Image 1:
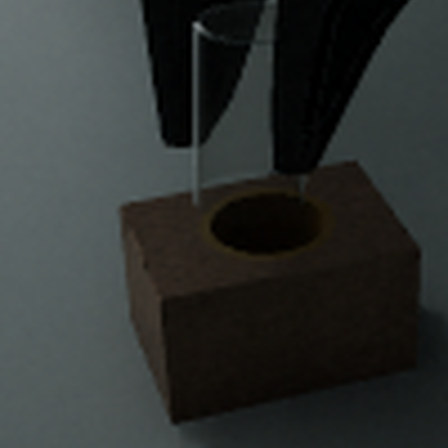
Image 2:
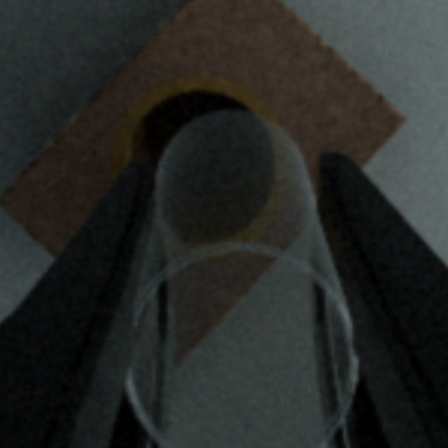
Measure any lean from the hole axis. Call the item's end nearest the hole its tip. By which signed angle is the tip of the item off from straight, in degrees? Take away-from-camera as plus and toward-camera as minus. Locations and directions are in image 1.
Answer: -3°
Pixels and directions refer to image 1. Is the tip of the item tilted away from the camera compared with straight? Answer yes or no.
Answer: no
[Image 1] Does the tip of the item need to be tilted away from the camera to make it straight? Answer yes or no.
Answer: yes
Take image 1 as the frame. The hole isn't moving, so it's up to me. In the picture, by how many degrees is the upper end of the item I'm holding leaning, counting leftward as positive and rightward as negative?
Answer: -2°
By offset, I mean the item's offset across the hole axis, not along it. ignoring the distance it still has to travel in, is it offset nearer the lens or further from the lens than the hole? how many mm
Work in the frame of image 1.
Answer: further from the lens, 3.8 mm
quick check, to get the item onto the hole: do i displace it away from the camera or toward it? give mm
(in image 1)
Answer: toward the camera, 3.8 mm
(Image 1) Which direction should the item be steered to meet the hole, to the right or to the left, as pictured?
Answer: It should be steered to the right.
